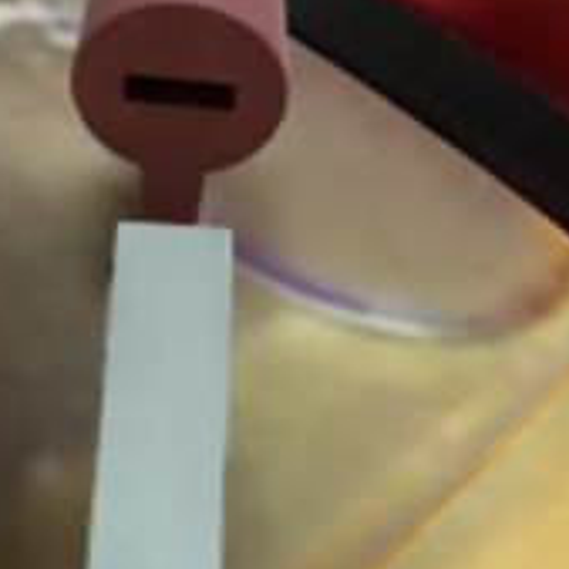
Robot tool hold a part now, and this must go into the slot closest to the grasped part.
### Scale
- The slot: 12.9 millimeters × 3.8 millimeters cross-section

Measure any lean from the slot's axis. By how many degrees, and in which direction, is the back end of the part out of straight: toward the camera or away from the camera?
9°, away from the camera
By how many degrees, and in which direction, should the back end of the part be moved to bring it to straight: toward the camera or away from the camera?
9°, toward the camera
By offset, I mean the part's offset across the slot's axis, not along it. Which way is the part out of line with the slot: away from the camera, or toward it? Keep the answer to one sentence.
It is out of line away from the camera.
